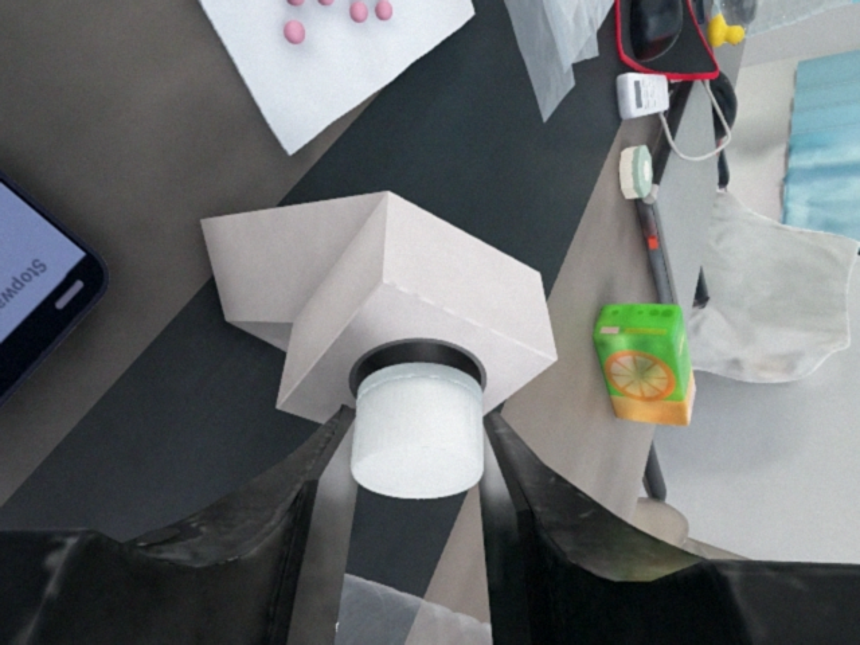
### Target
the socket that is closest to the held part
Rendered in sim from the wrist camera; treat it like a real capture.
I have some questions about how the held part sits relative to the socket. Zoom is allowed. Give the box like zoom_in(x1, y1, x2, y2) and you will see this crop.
zoom_in(330, 250, 600, 520)
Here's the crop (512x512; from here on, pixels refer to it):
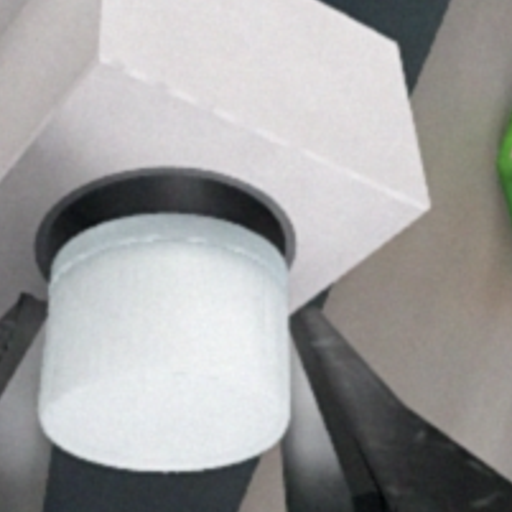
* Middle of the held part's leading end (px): (169, 279)
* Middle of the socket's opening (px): (165, 253)
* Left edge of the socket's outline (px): (42, 252)
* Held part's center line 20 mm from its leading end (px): (165, 421)
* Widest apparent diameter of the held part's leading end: 237 px
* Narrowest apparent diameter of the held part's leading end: 122 px
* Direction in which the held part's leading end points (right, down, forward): [0.01, -0.79, 0.61]
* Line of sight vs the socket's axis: 54°
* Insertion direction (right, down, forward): [-0.01, -0.74, 0.68]
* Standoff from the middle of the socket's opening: 0.30 cm
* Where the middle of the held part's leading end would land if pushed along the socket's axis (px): (169, 261)
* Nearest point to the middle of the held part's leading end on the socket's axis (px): (165, 271)

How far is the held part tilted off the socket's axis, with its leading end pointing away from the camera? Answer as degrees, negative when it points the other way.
-5

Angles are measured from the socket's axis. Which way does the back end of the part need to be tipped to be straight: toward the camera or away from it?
The back end needs to be tipped toward the camera.

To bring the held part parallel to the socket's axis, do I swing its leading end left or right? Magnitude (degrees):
Left, 1°
